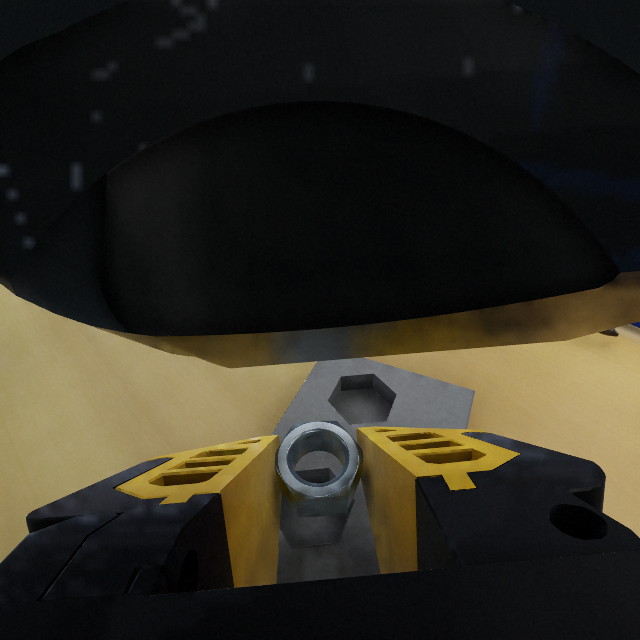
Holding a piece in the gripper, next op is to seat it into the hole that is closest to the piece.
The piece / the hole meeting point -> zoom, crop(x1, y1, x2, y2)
crop(250, 430, 420, 600)
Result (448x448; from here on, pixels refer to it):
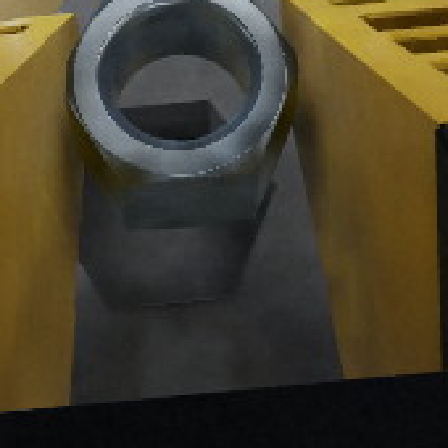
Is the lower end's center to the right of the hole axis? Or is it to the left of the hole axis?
Right
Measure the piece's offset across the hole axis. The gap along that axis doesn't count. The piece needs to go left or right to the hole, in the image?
Left
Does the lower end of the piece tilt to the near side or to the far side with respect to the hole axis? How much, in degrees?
1.2° to the far side
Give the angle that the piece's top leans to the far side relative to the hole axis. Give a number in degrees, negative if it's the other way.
-1.2
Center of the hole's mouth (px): [162, 197]
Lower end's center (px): [182, 123]
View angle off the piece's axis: 26.5°
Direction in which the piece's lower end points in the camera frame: [0.02, 0.74, 0.67]
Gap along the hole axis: 17.5 mm
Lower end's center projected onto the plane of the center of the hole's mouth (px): [187, 196]
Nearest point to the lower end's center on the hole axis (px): [154, 124]
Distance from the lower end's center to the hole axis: 3.0 mm
